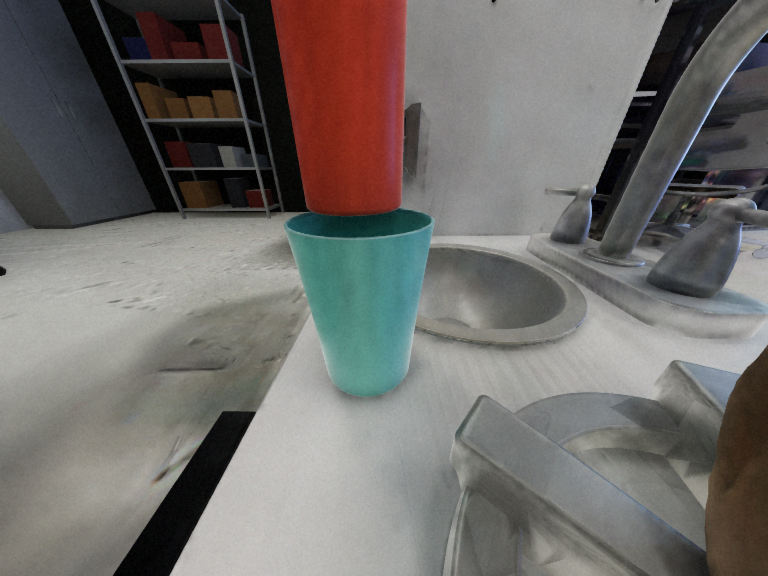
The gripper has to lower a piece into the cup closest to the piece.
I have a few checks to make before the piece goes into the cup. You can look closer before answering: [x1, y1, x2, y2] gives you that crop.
[200, 0, 580, 380]
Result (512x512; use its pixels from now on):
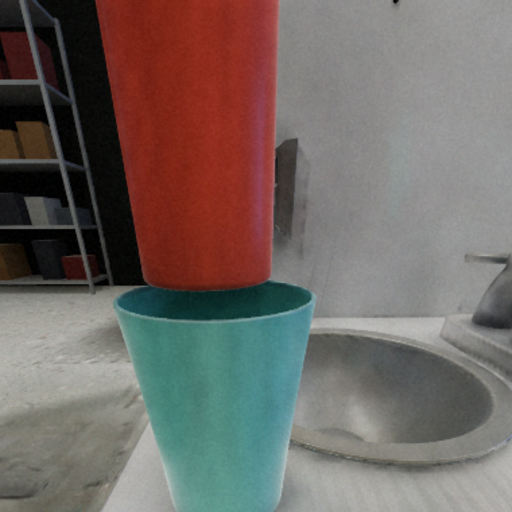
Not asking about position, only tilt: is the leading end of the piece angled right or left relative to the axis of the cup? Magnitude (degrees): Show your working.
Leading end at (209, 280)
50 mm back along its center line: (190, 12)
If it were straight, that would be at (192, 12)
The difference has a component of 1.5 px left
At about 5.18 px/mm, that's 1.5 / 5.18 = 0.3 mm
Its top leans asin(0.3 / 50) = 0° that way
So: 0°
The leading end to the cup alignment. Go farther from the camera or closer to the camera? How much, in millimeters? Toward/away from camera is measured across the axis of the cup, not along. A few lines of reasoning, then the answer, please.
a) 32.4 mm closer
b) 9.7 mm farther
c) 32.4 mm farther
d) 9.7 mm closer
Leading end at (209, 280), cup at (216, 293)
Gap along the axis ≈ 1.7 mm
Pushed straight in, it lands at (209, 286)
Its miss has a component of 7.2 px farther from the camera
Scale that way ≈ 0.74 px/mm
Offset = 7.2 / 0.74 = 9.7 mm
So: d
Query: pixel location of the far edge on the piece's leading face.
(209, 271)
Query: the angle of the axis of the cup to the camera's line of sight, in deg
79°
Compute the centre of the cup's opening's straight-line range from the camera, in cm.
8.0 cm
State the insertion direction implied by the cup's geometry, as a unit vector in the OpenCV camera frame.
[0.01, 0.88, 0.48]
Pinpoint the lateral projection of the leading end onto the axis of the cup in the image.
(216, 286)
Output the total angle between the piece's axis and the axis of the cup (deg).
0°
